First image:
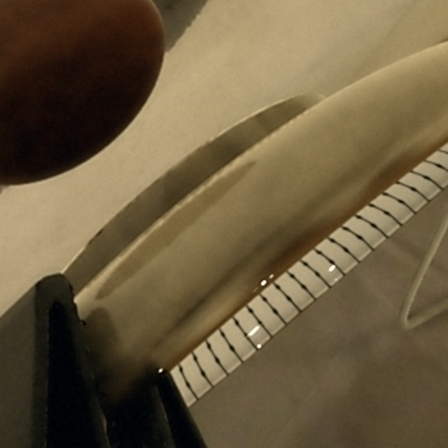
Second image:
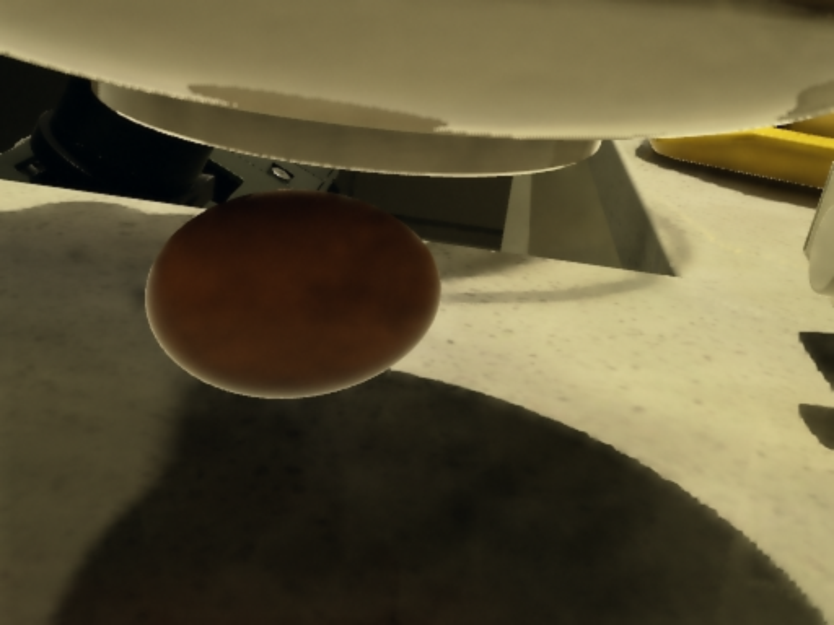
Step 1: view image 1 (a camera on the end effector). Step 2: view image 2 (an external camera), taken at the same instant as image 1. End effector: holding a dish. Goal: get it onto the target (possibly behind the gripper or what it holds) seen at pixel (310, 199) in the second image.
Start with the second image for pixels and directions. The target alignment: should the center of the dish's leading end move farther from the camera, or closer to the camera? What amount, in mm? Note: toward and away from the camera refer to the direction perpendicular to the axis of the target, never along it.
15.8 mm farther
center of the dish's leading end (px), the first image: (181, 216)
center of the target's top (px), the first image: (100, 138)
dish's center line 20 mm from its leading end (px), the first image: (237, 283)
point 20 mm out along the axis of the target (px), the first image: (156, 206)
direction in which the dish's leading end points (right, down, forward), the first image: [-0.63, -0.74, 0.22]
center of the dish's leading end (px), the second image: (352, 109)
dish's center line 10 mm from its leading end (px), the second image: (358, 52)
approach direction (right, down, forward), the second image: [-0.12, 0.92, 0.37]
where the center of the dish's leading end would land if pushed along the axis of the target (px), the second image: (340, 226)
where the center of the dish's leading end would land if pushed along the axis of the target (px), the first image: (124, 147)
